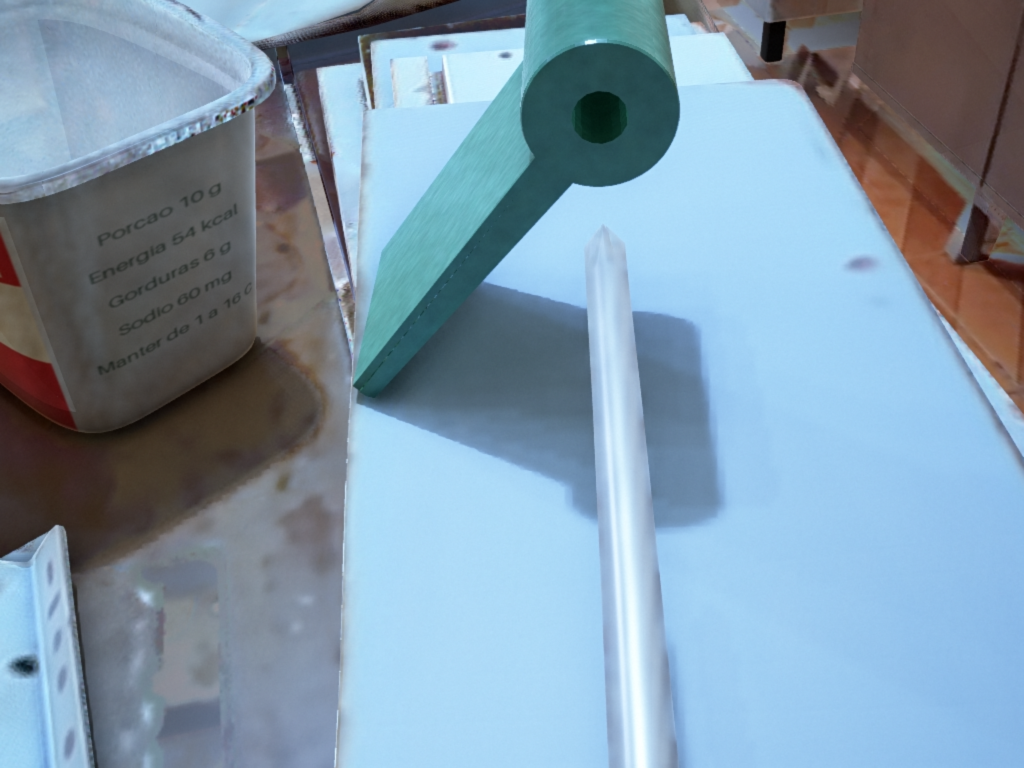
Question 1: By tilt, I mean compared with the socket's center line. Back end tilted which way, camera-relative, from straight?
Toward the camera.

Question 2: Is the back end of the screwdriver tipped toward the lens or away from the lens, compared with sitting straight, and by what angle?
Toward the lens, 2°

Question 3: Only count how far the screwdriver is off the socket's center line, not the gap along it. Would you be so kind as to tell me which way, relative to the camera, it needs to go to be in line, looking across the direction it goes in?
Toward the camera
